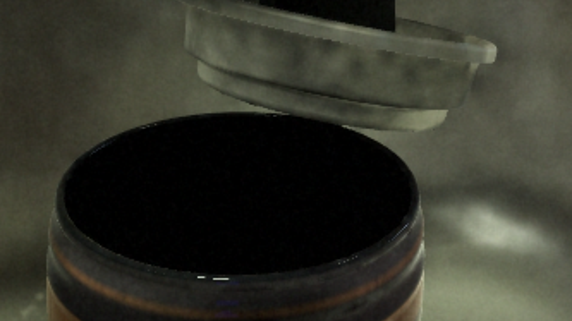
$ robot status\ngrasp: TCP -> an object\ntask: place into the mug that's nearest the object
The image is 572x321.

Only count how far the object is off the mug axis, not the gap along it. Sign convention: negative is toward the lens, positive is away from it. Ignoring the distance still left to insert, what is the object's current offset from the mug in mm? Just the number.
26
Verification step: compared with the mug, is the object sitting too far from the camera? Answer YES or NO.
YES
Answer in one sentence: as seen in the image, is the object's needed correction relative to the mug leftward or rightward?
Its needed correction is leftward.
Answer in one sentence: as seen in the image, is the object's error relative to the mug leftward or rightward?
Its error is rightward.
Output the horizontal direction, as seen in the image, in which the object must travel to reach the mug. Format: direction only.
left
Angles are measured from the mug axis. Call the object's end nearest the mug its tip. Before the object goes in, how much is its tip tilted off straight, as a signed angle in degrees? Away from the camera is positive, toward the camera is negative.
-12°
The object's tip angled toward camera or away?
toward
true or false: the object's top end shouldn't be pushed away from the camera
true
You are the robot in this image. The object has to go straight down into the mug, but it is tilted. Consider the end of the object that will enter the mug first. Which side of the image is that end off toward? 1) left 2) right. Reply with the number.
1
